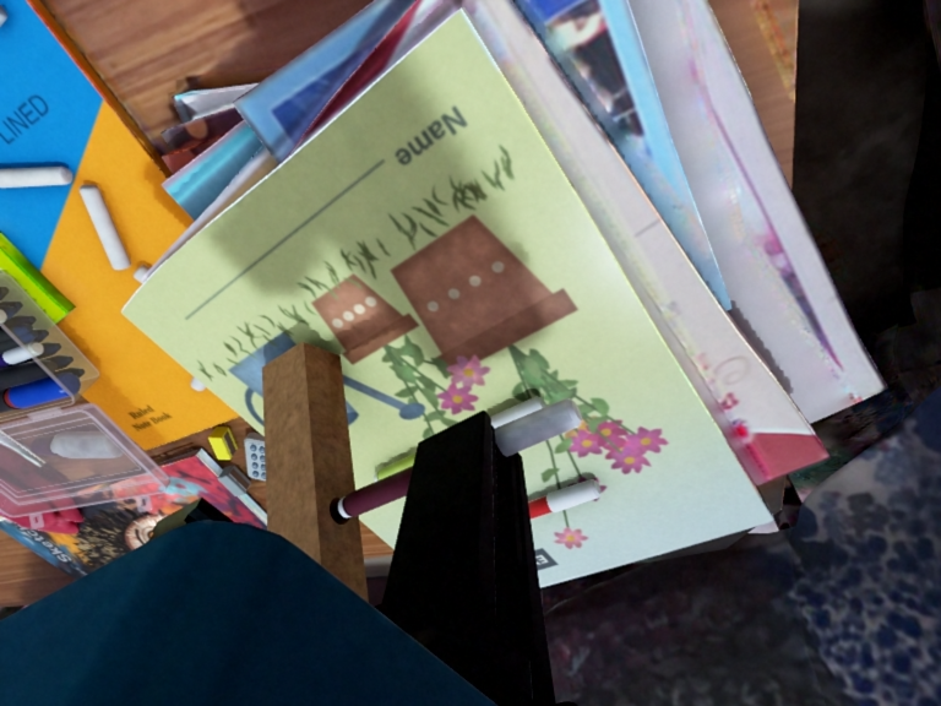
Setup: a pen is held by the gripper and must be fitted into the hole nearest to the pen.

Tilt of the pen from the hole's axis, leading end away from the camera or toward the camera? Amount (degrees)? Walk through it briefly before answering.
Leading end at (341, 509)
50 mm back along its center line: (467, 456)
If it were straight, that would be at (462, 458)
The difference has a component of 5.6 px away from the camera
At about 1.69 px/mm, that's 5.6 / 1.69 = 3.3 mm
Its back end leans asin(3.3 / 50) = 4° that way, so its leading end points toward the camera
Final answer: 4° toward

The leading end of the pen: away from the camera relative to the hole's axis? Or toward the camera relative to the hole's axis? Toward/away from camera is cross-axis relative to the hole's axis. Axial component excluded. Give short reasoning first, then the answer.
Leading end at (341, 509), hole at (340, 510)
Gap along the axis ≈ 2.5 mm
Pushed straight in, it lands at (336, 511)
Its miss has a component of 3.7 px toward the camera
Scale that way ≈ 2.2 px/mm
Offset = 3.7 / 2.2 = 1.7 mm
Final answer: toward

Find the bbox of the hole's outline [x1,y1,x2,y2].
[329, 497, 350, 524]

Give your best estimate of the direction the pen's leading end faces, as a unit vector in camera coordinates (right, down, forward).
[-0.84, 0.42, 0.35]
